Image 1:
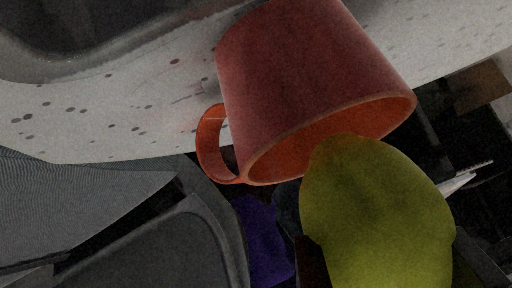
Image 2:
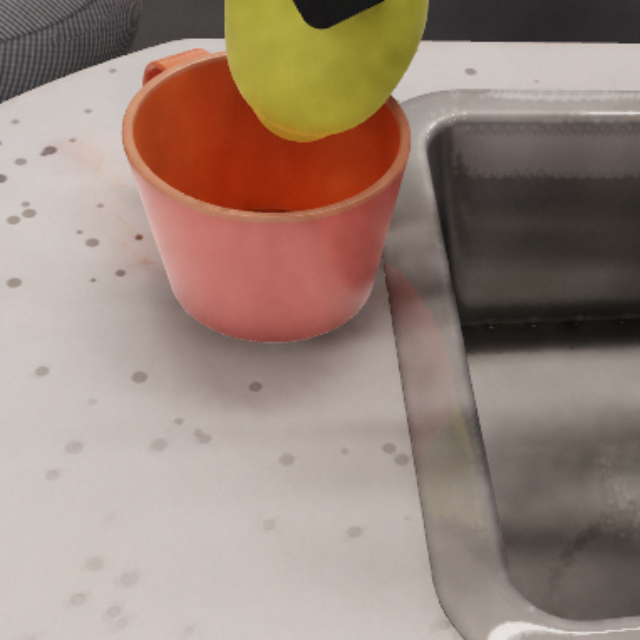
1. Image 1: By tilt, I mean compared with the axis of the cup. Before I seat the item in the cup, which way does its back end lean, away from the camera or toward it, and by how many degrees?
Toward the camera, by 12.0 degrees.
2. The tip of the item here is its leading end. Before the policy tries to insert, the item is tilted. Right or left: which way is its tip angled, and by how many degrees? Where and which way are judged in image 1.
Left, 2.2 degrees
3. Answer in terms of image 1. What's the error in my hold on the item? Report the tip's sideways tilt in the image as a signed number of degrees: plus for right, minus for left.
-2.2°
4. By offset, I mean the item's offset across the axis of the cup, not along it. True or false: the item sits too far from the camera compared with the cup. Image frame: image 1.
False
